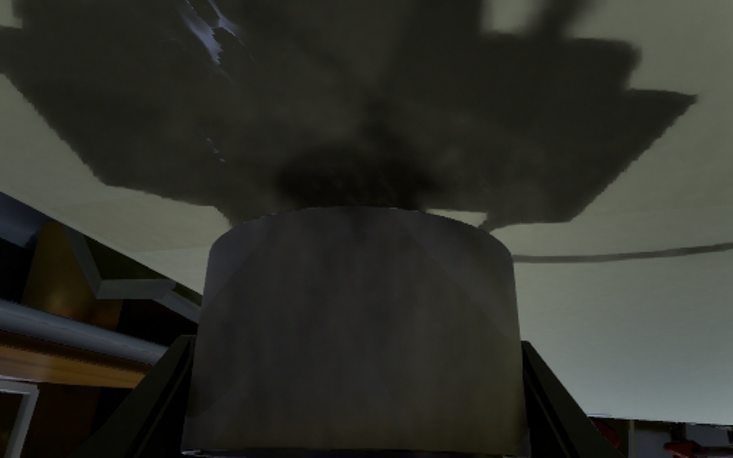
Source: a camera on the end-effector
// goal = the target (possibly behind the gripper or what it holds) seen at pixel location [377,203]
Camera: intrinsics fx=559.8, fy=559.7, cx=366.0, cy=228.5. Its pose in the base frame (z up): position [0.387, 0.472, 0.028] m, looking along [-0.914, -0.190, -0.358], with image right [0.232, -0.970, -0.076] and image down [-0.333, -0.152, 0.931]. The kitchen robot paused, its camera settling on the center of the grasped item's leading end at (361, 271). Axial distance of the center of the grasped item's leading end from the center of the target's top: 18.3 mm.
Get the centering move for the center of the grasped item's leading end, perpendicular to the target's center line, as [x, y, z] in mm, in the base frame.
[6.5, -1.6, 0.0]
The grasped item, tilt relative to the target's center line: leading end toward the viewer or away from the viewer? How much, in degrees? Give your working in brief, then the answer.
If it were straight, the grasped item would be seen about 73° from end-on
It's seen about 70° from end-on
Its back end leans 73 - 70 = 3° toward the viewer, so its leading end points away from the viewer
So: 3° away
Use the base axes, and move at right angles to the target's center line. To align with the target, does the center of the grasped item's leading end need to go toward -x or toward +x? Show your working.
Move to the right ≈ 2.9 mm, along [0.21, -0.98, 0.00]
Move away from the viewer ≈ -6.0 mm, along [-0.98, -0.21, 0.00]
x: 2.9 × 0.21 + -6.0 × -0.98 = 6.5 mm
So: +x
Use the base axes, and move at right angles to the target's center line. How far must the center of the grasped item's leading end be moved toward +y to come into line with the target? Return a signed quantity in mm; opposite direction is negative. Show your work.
Move to the right ≈ 2.9 mm, along [0.21, -0.98, 0.00]
Move away from the viewer ≈ -6.0 mm, along [-0.98, -0.21, 0.00]
y: 2.9 × -0.98 + -6.0 × -0.21 = -1.6 mm
So: -1.6
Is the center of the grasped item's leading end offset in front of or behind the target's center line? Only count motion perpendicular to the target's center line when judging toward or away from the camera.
Behind
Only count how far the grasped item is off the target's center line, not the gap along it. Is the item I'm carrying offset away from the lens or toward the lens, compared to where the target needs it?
It's offset away from the lens.
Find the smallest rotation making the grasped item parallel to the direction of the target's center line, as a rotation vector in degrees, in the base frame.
[-2, -4, 0]
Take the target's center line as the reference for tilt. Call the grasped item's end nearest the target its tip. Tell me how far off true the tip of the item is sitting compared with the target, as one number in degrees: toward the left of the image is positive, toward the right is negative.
3°
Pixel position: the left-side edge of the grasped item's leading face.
(212, 267)
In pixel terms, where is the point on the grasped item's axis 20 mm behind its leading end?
(359, 343)
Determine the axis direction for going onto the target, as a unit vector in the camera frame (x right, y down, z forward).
[0.08, -0.93, 0.36]
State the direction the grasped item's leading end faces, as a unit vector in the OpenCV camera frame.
[0.02, -0.91, 0.41]
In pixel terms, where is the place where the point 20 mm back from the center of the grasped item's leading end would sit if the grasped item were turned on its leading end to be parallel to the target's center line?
(355, 343)
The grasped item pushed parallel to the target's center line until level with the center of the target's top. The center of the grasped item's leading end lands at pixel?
(366, 210)
